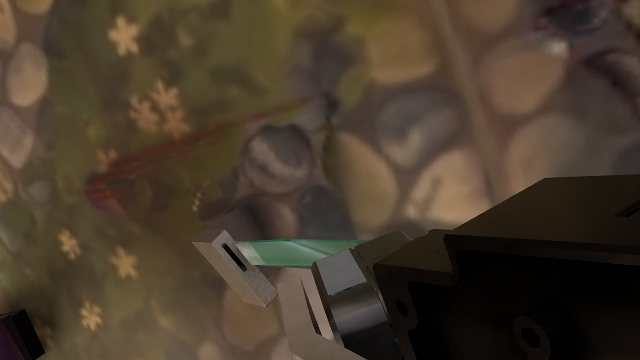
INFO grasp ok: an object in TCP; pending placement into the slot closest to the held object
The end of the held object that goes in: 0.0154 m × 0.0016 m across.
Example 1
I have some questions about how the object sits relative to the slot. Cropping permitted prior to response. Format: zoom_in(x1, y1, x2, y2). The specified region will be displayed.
zoom_in(210, 210, 310, 310)
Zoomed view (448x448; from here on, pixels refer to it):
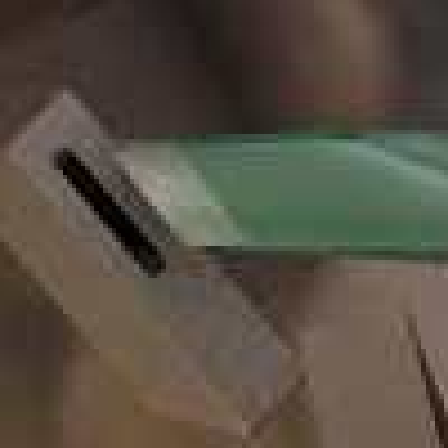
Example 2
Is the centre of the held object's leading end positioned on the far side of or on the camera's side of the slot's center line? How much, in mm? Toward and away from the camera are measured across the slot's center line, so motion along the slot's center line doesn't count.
far side, 3 mm
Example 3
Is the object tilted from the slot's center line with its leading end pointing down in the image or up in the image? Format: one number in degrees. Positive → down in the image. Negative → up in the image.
1
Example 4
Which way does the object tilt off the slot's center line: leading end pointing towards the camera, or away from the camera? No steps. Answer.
towards
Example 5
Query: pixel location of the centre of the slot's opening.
(109, 212)
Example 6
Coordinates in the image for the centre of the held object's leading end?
(149, 192)
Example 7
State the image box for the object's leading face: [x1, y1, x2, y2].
[105, 137, 193, 247]
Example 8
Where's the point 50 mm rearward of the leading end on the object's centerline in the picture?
(373, 201)
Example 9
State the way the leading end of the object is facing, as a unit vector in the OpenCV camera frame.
[-0.53, 0.07, 0.84]
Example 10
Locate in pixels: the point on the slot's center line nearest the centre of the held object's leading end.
(120, 213)
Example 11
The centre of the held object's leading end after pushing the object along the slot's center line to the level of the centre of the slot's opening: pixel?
(139, 191)
